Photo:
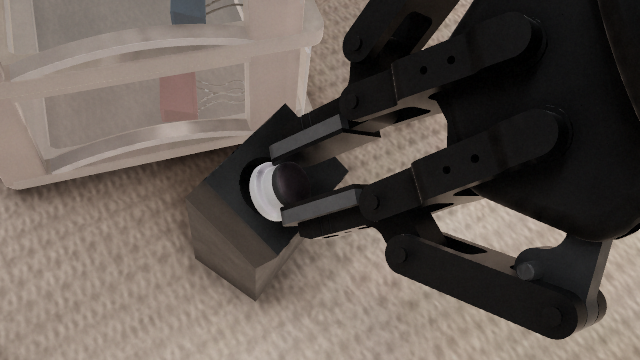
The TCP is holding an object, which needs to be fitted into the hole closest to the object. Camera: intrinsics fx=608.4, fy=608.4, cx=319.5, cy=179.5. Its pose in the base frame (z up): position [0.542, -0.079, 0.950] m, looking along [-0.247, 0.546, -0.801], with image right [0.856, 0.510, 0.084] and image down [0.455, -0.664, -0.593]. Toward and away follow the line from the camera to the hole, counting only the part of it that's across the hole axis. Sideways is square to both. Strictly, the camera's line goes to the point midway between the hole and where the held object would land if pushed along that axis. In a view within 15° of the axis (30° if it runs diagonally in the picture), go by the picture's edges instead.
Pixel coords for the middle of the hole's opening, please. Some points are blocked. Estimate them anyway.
(269, 187)
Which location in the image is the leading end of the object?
(270, 192)
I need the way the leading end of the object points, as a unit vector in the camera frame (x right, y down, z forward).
[-0.73, 0.27, 0.63]
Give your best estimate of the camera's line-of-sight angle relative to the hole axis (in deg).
33.1
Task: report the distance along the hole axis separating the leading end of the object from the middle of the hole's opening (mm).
4
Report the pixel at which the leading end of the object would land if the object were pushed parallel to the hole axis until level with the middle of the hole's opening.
(265, 196)
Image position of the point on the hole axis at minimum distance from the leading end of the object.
(274, 183)
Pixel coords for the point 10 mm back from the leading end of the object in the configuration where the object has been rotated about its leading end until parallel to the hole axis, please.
(282, 184)
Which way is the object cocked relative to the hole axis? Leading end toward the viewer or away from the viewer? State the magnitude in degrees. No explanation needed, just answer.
12.3° toward
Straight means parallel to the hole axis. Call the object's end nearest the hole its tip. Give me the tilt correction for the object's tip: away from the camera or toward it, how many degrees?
Away from the camera, 12.3°
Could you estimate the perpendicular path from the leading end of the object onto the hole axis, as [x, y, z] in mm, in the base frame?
[-1.1, 4.2, 0.4]
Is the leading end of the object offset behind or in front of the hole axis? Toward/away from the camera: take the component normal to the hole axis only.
in front
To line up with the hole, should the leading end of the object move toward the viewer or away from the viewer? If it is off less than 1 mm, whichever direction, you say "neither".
away
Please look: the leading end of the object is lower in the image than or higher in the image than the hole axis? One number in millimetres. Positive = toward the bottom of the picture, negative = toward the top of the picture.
2
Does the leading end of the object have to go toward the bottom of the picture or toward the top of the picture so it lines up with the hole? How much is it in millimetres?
2 mm up
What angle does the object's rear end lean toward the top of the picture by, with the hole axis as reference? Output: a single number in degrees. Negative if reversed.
-11.4
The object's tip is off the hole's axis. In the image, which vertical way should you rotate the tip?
Down
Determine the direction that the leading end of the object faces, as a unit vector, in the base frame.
[-0.66, -0.21, -0.72]
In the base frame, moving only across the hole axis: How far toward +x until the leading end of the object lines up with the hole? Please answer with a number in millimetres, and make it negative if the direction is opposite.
-1
